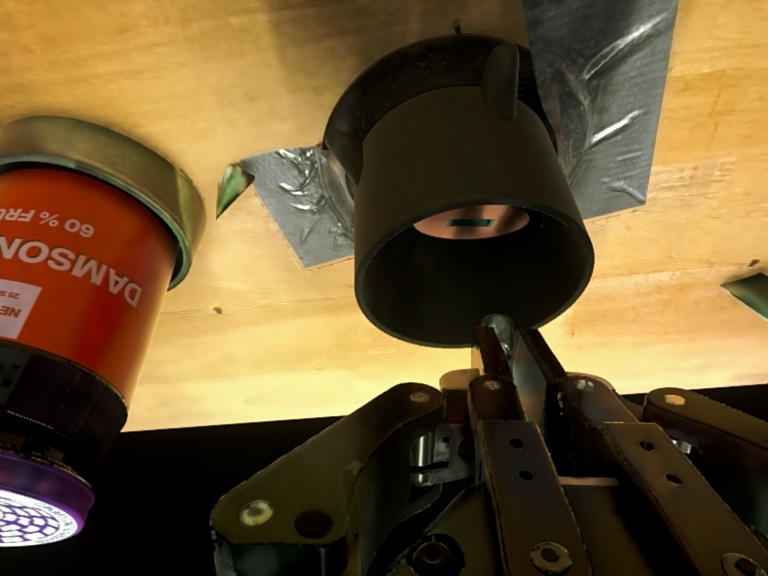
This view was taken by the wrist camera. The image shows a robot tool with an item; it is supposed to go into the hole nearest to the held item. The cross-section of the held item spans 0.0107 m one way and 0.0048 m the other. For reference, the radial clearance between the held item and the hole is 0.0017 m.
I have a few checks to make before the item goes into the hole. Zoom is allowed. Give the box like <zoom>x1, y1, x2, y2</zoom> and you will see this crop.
<zoom>390, 170, 600, 380</zoom>
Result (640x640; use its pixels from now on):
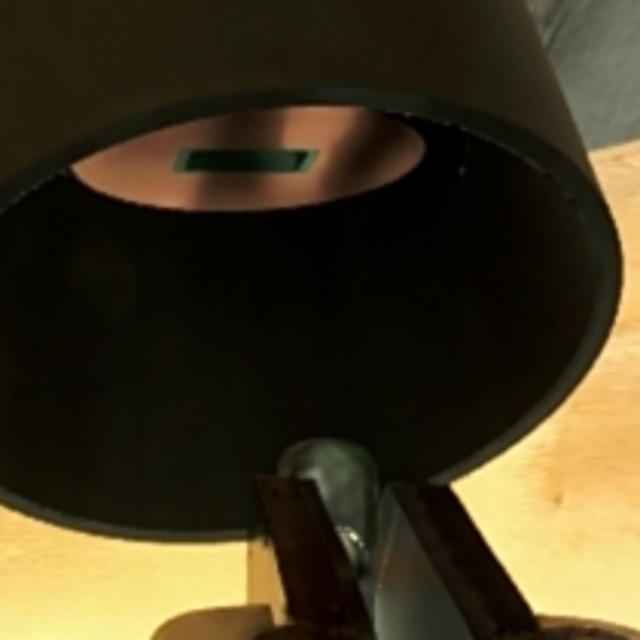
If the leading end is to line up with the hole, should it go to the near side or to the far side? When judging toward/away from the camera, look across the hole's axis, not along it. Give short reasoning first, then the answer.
Leading end at (326, 441), hole at (245, 161)
Gap along the axis ≈ 34.2 mm
Pushed straight in, it lands at (316, 148)
Its miss has a component of 8.5 px to the near side
Scale that way ≈ 2.68 px/mm
Offset = 8.5 / 2.68 = 3.2 mm
Answer: far side
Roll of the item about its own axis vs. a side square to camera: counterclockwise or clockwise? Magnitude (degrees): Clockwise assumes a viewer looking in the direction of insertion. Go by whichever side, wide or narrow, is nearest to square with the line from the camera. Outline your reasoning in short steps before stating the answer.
Across its leading end, its midline runs from (291, 438) to (361, 444)
Square to the camera, that would run from (285, 442) to (368, 440)
So it's rolled about 34° clockwise
Answer: clockwise, 34°
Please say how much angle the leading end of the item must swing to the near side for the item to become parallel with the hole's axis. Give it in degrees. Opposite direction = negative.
0
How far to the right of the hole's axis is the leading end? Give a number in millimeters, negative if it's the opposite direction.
8.3
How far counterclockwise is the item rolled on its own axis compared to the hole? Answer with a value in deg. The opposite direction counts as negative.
-22
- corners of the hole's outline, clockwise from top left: (190, 150), (310, 150), (297, 172), (182, 171)
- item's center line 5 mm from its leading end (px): (327, 486)
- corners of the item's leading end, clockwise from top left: (280, 441), (303, 436), (373, 441), (348, 446)
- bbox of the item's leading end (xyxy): [280, 436, 373, 446]
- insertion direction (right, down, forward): [0.01, -0.98, 0.19]
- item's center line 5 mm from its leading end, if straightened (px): (328, 486)
